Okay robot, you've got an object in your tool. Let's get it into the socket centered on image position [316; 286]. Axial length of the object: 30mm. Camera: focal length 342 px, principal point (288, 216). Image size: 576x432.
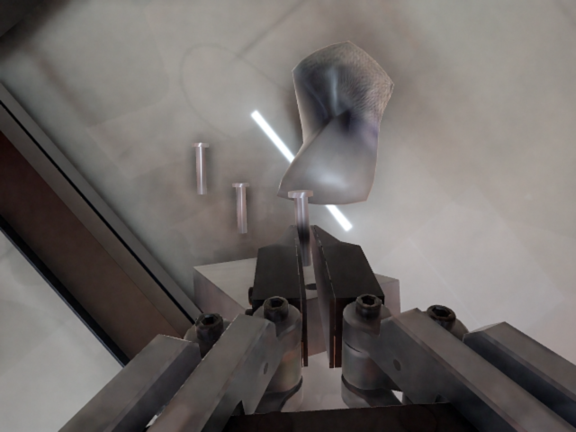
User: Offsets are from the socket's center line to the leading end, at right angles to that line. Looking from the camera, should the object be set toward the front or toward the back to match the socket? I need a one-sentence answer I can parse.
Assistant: It should be set toward the front.

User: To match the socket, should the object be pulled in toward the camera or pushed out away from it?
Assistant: Pulled in

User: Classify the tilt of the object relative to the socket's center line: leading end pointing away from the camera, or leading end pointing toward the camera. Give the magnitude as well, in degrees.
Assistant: away, 6 degrees

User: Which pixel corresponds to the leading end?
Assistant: (305, 264)

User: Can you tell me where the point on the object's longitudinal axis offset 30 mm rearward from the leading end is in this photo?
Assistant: (300, 191)

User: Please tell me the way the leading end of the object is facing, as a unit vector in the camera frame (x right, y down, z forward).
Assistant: [0.07, 0.98, 0.16]

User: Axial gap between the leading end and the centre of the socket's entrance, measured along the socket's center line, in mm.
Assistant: 6.7 mm

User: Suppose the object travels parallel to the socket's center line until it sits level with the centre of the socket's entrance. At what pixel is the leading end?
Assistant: (306, 280)

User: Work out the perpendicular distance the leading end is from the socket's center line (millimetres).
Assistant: 10.3 mm
